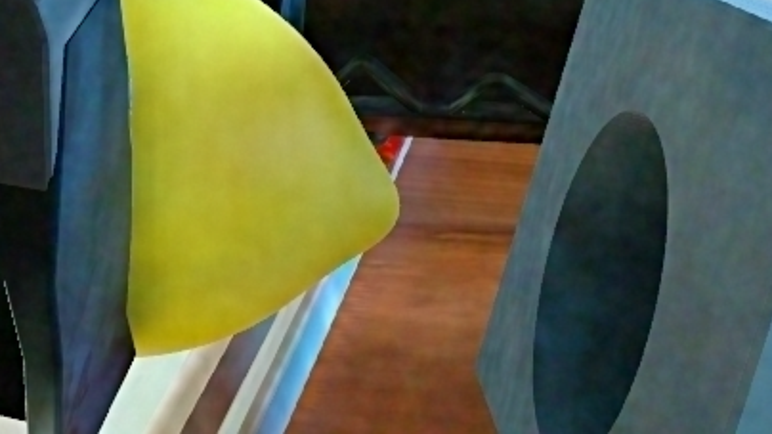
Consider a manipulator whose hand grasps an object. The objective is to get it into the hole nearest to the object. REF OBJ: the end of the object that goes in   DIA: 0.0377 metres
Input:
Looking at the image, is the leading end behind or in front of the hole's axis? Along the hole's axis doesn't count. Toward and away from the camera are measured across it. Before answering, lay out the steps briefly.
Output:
Leading end at [397, 215], hole at [593, 281]
Gap along the axis ≈ 24.1 mm
Pushed straight in, it lands at [613, 263]
Its miss has a component of 15.7 px toward the viewer
Scale that way ≈ 3.01 px/mm
Offset = 15.7 / 3.01 = 5.2 mm
Final answer: In front
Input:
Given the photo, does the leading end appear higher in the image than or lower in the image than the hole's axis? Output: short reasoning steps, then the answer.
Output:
Leading end at [397, 215], hole at [593, 281]
Gap along the axis ≈ 24.1 mm
Pushed straight in, it lands at [613, 263]
Its miss has a component of 22.4 px toward the top of the picture
Scale that way ≈ 9.28 px/mm
Offset = 22.4 / 9.28 = 2.4 mm
Final answer: Higher
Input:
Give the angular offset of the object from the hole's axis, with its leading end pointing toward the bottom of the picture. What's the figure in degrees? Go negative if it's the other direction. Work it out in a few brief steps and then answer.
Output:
Leading end at [397, 215]
20 mm back along its center line: [204, 169]
If it were straight, that would be at [203, 171]
The difference has a component of 2.4 px toward the top of the picture
At about 10.21 px/mm, that's 2.4 / 10.21 = 0.2 mm
Its rear end leans asin(0.2 / 20) = 1° that way, so its leading end points toward the bottom of the picture
Final answer: 1
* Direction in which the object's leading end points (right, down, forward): [0.94, 0.26, 0.24]
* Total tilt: 1°
